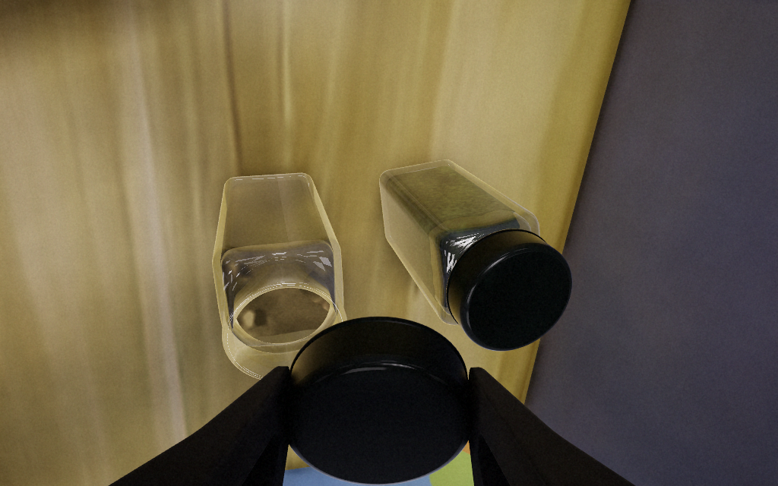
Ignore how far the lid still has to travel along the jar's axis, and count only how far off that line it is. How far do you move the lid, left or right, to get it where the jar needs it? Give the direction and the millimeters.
21 mm left
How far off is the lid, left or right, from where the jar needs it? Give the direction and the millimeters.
21 mm right
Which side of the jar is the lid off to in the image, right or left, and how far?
Right, 21 mm
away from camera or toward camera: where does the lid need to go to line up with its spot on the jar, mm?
away from camera, 3 mm
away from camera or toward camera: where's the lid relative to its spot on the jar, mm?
toward camera, 3 mm
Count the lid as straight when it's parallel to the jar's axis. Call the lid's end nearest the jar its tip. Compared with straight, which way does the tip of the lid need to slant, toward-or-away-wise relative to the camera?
Away from the camera
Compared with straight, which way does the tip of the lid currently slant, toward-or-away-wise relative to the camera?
Toward the camera
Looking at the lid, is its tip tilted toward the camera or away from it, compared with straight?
toward
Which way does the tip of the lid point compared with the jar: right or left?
Right
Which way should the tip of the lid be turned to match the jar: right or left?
Left
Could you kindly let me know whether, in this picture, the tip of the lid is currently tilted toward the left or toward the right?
The tip is tilted toward the right.
